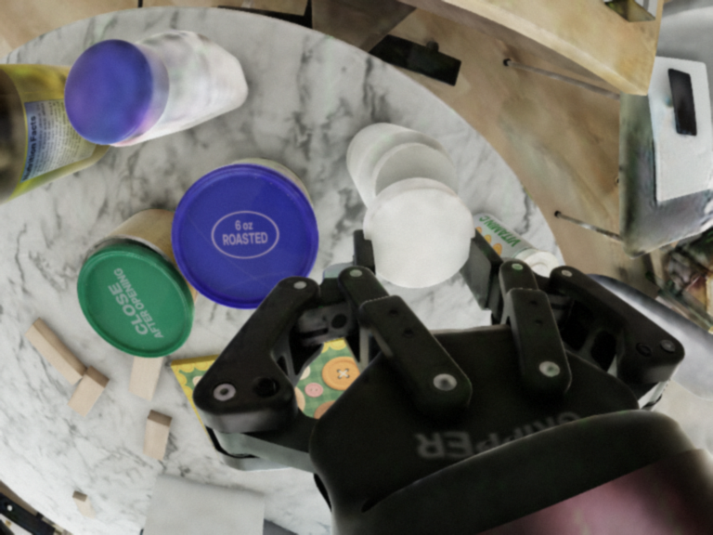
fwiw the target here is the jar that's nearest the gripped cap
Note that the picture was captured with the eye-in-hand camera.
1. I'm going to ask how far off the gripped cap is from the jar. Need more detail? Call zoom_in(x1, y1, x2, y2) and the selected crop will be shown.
zoom_in(290, 120, 550, 380)
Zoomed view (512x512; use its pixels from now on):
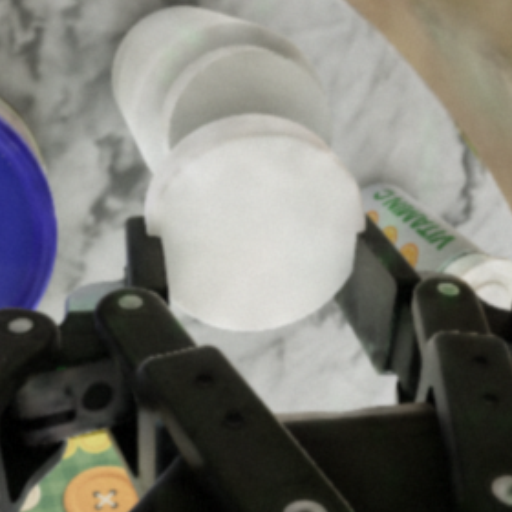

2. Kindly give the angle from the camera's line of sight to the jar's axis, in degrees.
20

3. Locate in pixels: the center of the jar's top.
[253, 135]

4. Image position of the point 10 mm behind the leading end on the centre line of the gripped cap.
[256, 231]

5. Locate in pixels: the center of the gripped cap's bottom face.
[248, 212]

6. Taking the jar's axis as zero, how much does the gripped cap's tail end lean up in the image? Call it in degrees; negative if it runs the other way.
-4

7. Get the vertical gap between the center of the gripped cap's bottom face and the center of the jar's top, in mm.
13

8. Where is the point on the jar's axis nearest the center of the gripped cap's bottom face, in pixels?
[268, 149]

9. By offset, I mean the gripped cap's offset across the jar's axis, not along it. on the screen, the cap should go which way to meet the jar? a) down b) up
b

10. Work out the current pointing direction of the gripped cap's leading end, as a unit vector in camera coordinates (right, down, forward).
[-0.04, -0.48, 0.87]

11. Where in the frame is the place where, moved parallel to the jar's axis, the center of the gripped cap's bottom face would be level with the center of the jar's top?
[235, 195]

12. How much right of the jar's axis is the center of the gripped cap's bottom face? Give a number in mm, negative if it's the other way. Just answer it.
-4

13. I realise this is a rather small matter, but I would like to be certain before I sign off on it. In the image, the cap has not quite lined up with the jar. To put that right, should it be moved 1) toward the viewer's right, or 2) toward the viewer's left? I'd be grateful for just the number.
1
